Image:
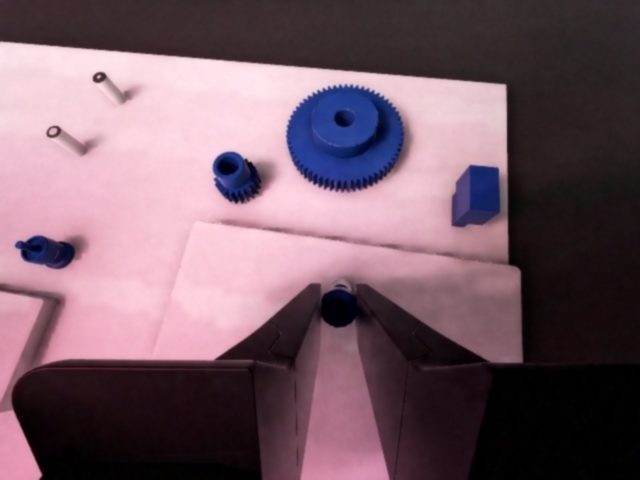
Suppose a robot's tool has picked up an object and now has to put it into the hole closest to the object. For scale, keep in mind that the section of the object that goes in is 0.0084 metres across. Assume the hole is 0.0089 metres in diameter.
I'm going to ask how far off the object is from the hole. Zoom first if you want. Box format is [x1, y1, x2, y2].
[300, 250, 400, 350]
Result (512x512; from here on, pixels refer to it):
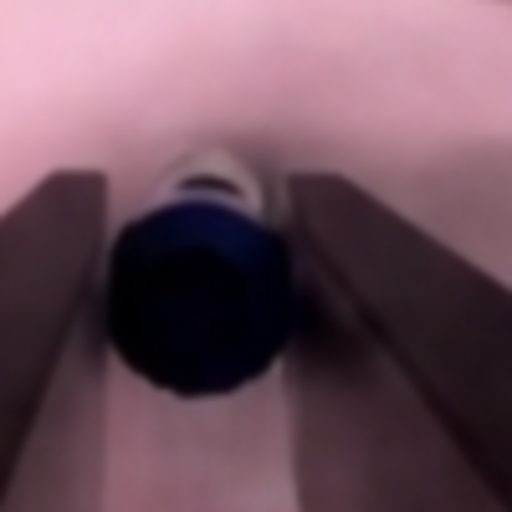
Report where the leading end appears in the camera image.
(202, 230)
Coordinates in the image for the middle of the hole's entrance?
(207, 203)
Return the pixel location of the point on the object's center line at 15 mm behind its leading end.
(200, 260)
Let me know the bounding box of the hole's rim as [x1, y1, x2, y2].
[155, 151, 260, 257]
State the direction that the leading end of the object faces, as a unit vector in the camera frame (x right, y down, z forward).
[0.07, 0.04, 1.00]
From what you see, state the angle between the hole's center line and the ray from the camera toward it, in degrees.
8
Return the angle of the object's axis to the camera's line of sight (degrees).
8
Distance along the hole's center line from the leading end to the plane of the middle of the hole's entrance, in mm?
Unclear from nearly end-on: probably 0 to 8 mm. A look from the side would help.
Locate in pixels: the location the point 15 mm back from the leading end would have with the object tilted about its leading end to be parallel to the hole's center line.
(203, 207)
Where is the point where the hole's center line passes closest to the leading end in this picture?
(207, 200)
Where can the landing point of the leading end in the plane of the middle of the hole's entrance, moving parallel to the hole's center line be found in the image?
(202, 233)
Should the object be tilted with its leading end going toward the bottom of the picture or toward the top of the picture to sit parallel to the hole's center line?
Down
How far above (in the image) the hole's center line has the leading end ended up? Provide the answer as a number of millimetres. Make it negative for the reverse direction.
-2.5
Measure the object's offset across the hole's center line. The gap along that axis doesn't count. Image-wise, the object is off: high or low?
Low
